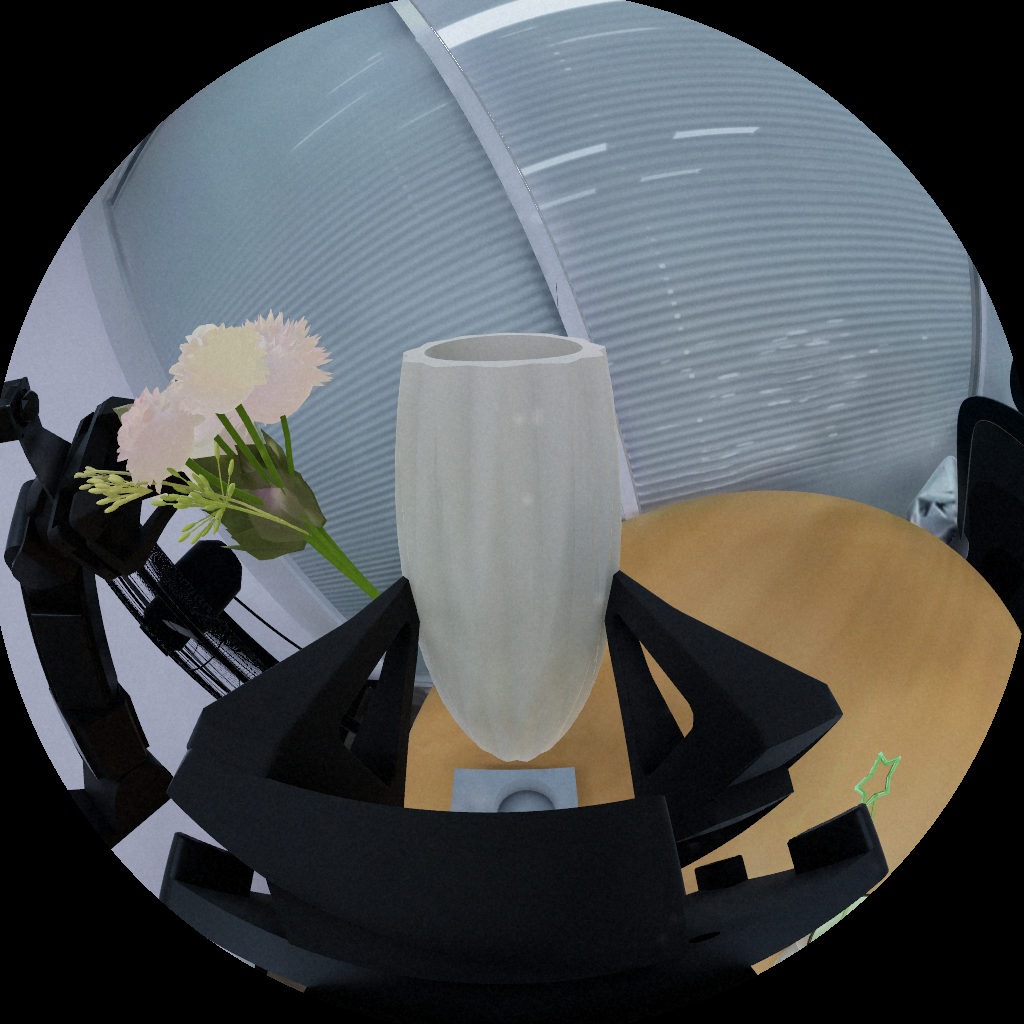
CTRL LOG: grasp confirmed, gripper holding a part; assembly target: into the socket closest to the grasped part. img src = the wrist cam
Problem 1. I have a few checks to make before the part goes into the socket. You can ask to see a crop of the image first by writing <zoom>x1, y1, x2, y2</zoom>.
<zoom>230, 250, 830, 850</zoom>
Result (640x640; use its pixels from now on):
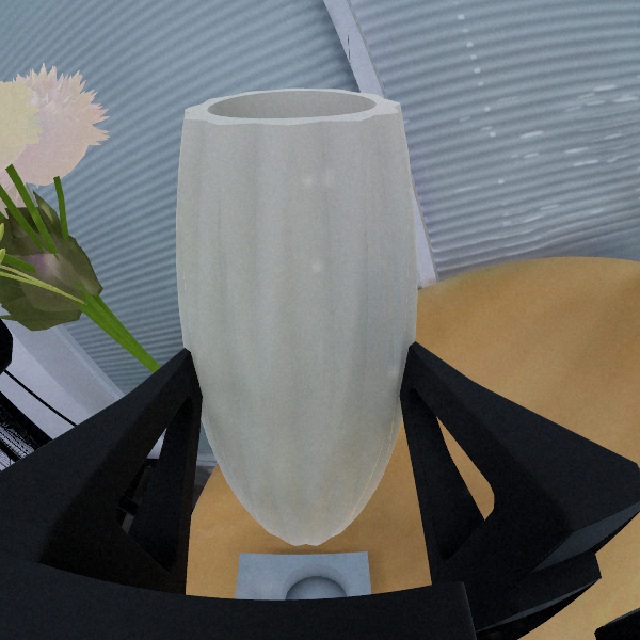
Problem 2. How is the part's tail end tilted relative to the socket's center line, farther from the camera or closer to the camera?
Closer
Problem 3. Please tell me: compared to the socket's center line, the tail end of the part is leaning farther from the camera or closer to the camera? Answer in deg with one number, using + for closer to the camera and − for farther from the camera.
+10
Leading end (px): (305, 508)
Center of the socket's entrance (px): (315, 592)
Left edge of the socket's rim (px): (281, 593)
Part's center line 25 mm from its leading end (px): (305, 493)
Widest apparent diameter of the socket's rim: 69 px
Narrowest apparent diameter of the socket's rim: 58 px
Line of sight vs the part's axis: 20°
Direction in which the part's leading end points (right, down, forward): [0.02, 0.81, 0.58]
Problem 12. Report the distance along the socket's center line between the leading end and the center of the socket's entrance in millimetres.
Can't tell exactly from this far: roughly 142 to 184 mm. A closer look would settle it.
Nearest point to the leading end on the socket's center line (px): (313, 508)
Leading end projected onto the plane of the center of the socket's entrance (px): (311, 592)
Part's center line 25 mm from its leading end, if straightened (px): (304, 487)
